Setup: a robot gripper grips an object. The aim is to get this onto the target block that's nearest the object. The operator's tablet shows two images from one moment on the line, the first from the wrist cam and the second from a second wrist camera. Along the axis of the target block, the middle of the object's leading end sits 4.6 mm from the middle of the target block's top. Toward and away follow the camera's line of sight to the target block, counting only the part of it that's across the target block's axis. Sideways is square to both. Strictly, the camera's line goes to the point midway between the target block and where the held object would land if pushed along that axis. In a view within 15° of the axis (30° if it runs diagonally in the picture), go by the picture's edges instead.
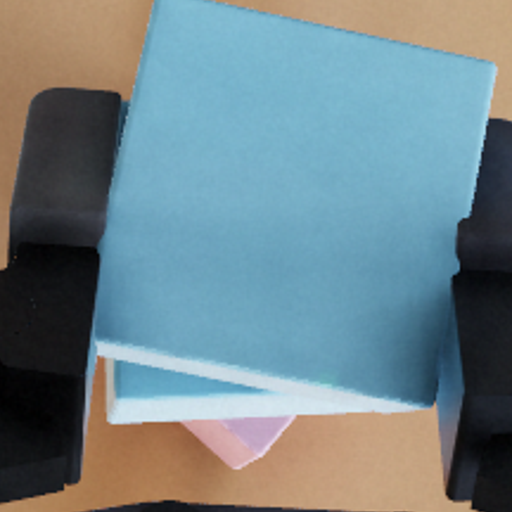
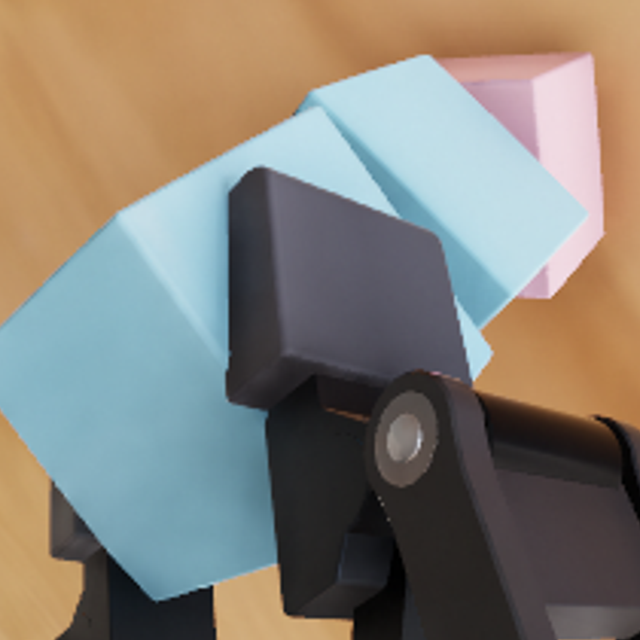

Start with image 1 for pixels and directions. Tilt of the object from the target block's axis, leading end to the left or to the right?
right

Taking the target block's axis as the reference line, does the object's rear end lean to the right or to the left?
left

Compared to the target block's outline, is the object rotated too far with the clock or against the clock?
with

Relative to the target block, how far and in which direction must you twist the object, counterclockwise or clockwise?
Twist it 14° counterclockwise.

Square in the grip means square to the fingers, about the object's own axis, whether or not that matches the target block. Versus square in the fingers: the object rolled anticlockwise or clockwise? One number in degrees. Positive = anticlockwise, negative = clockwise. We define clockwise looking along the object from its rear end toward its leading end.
-8

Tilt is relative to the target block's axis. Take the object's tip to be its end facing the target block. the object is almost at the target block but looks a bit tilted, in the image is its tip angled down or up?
its tip is angled up.
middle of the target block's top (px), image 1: (264, 242)
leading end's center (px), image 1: (270, 231)
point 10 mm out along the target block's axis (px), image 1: (275, 225)
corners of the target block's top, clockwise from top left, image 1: (109, 98), (403, 92), (421, 388), (114, 403)
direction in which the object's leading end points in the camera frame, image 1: [-0.13, 0.23, 0.96]
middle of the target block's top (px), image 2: (332, 279)
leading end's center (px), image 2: (309, 291)
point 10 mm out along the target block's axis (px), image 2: (283, 312)
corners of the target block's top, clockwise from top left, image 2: (308, 87), (517, 295), (353, 448), (182, 268)
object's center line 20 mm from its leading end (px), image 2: (200, 383)
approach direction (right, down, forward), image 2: [0.52, -0.38, 0.76]
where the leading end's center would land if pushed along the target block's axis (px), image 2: (331, 276)
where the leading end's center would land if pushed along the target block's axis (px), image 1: (265, 238)

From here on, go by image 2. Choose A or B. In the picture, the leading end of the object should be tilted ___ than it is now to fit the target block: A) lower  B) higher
A
